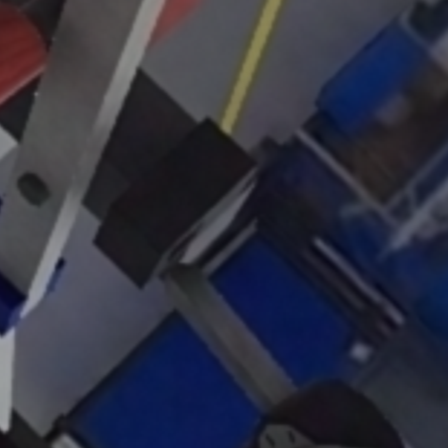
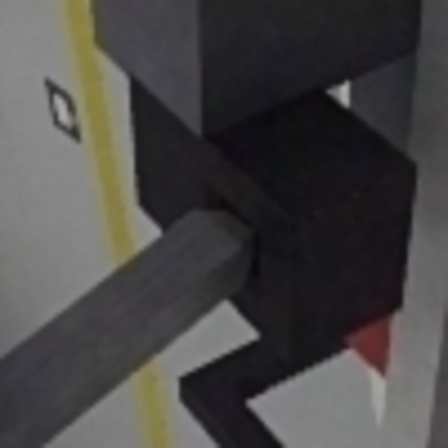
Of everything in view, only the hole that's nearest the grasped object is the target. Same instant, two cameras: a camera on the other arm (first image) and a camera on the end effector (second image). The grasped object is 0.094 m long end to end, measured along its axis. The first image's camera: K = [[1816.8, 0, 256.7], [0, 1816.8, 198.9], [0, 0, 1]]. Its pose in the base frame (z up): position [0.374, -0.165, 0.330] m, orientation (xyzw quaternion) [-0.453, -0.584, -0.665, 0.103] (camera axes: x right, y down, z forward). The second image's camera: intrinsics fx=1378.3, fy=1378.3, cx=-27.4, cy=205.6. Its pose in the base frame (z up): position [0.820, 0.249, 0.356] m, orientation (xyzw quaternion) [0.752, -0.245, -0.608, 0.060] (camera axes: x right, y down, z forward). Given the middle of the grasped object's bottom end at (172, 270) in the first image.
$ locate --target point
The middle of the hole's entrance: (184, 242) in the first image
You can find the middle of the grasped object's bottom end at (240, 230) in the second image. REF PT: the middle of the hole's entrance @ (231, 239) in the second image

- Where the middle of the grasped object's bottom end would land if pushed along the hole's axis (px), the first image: (166, 264)
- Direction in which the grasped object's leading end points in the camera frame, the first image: [-0.62, -0.73, 0.27]
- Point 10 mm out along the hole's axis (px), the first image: (210, 266)
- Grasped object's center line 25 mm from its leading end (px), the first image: (227, 336)
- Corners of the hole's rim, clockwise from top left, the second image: (206, 183), (257, 233), (257, 295), (208, 245)
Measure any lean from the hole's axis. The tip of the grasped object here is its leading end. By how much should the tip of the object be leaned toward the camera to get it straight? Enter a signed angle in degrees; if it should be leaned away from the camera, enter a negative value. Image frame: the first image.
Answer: 10.0°
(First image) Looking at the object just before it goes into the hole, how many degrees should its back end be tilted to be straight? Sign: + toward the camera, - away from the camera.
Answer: -10.0°
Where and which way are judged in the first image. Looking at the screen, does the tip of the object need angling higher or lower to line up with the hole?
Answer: Lower
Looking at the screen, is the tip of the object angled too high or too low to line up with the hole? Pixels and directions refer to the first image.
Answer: Too high
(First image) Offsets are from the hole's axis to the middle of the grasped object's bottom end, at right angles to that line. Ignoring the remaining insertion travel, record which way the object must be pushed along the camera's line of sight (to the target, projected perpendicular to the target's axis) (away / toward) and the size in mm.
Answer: Toward, 5 mm
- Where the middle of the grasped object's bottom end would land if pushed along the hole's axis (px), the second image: (255, 223)
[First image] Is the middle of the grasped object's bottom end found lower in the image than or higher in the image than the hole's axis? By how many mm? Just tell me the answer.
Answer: Lower, 8 mm
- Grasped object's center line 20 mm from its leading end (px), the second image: (130, 317)
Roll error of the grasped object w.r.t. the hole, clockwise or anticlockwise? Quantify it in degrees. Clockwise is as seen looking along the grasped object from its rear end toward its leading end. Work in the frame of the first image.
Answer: Clockwise, 5.0°
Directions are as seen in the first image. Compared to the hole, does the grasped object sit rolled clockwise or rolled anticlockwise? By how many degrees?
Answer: Clockwise, 5.0°
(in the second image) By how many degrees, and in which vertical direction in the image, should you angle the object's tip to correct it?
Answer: 11.8° down
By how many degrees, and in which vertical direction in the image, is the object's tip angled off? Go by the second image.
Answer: 11.8° up
